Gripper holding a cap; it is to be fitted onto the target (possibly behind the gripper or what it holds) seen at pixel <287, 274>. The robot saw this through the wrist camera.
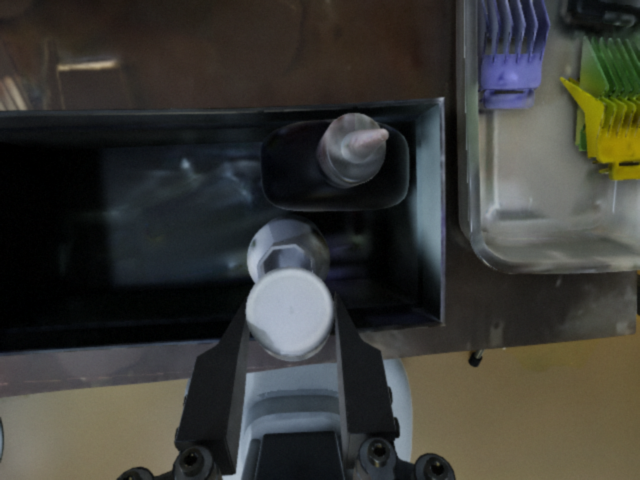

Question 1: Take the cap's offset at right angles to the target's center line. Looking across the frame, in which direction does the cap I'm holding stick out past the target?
To the right.
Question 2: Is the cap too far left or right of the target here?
right
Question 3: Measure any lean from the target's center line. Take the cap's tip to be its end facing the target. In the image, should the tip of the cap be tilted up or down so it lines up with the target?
up
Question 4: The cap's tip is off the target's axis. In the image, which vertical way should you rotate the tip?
Up
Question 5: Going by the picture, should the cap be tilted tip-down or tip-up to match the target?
tip-up
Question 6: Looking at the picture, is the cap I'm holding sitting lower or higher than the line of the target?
lower
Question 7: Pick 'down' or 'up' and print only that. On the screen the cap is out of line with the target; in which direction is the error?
down
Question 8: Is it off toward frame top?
No
